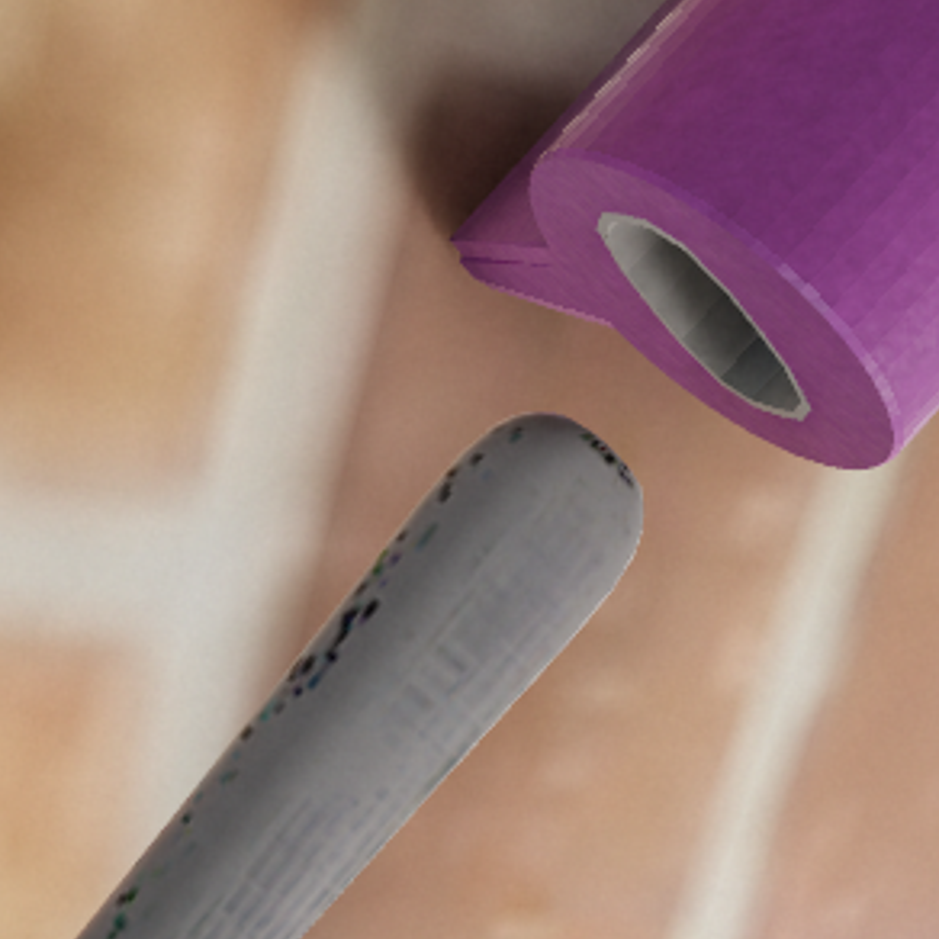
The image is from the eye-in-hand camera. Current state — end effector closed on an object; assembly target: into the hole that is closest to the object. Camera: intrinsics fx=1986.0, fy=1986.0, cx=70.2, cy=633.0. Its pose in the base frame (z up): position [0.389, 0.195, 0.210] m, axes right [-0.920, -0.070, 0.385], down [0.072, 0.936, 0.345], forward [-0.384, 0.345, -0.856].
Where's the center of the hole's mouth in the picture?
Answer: (703, 318)

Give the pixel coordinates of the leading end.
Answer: (600, 447)

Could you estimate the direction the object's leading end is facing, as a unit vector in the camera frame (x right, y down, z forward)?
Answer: [0.64, -0.77, -0.03]

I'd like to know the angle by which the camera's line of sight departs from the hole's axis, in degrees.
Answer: 72

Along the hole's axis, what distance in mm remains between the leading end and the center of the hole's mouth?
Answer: 11.4 mm

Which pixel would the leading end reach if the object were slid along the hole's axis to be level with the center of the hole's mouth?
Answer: (711, 325)

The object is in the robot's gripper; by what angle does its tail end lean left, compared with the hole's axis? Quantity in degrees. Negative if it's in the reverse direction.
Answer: -2

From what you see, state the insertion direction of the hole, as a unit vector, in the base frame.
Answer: [-0.67, -0.74, 0.00]

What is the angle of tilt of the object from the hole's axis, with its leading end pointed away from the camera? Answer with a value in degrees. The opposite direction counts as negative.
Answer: -2

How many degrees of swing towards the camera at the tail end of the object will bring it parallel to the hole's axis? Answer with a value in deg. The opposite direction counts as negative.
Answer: 2

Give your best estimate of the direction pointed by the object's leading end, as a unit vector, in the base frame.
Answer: [-0.64, -0.77, 0.01]
